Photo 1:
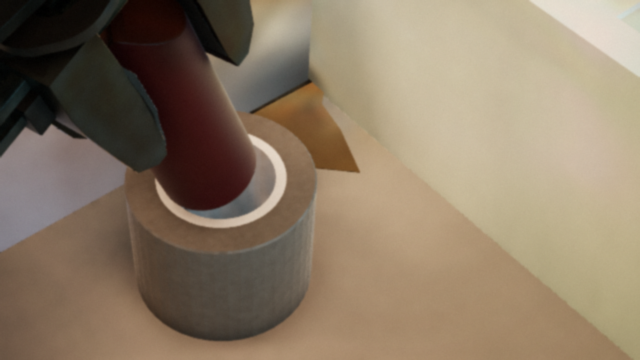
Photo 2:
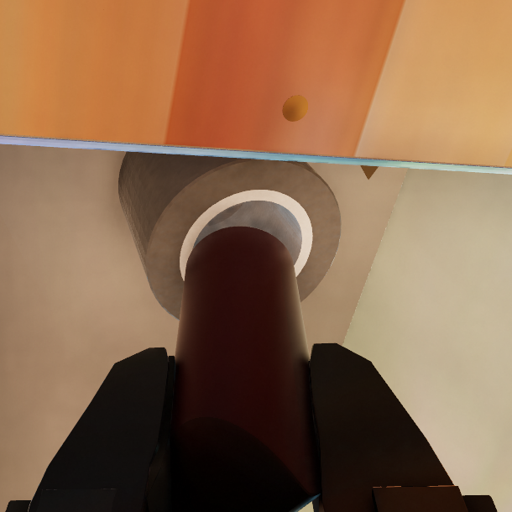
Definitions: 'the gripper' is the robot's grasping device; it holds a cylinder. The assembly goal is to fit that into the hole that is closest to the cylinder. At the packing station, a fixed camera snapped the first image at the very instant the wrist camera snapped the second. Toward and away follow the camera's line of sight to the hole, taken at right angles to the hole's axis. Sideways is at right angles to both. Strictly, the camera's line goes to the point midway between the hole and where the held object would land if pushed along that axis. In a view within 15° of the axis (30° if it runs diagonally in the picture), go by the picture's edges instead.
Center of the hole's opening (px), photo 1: [221, 176]
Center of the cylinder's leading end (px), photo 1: [209, 167]
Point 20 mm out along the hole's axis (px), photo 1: [219, 127]
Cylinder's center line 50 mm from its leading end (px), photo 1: [145, 62]
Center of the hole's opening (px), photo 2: [247, 252]
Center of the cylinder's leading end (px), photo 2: [239, 272]
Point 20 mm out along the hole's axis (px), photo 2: [276, 297]
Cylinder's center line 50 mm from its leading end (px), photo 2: [242, 418]
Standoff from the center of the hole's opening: 7.9 mm
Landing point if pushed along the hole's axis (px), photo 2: [229, 255]
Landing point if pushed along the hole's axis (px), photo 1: [210, 187]
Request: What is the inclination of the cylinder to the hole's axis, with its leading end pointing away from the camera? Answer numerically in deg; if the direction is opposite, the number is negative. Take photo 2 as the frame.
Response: 13
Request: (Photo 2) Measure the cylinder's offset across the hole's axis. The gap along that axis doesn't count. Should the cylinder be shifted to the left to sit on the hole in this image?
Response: No
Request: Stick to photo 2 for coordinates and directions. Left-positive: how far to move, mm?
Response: -4.4 mm
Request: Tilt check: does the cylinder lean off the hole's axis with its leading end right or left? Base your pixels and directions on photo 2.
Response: Right
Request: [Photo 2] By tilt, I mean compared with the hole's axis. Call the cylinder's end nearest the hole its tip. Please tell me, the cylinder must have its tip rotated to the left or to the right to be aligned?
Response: To the left.
